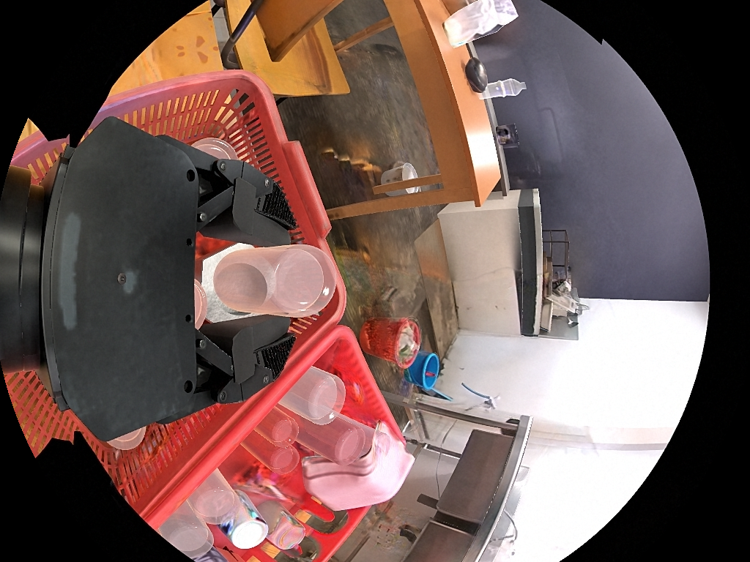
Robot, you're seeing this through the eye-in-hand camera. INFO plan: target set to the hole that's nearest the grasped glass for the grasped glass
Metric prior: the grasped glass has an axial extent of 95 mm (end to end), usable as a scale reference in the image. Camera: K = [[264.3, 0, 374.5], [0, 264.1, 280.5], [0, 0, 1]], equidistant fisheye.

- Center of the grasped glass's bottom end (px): [246, 280]
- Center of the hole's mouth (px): [241, 289]
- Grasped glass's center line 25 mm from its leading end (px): [258, 280]
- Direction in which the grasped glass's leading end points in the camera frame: [-0.79, -0.02, 0.62]
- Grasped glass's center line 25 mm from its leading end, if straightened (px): [259, 281]
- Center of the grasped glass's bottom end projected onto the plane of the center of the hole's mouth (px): [226, 279]
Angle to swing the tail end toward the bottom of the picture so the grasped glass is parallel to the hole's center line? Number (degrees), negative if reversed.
0
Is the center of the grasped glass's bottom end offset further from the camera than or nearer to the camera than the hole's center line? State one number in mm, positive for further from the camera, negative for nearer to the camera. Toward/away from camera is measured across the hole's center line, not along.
-20
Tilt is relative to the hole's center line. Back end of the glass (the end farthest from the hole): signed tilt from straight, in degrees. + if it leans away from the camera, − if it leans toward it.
-2°
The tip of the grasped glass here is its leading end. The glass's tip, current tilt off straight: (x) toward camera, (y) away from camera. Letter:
y
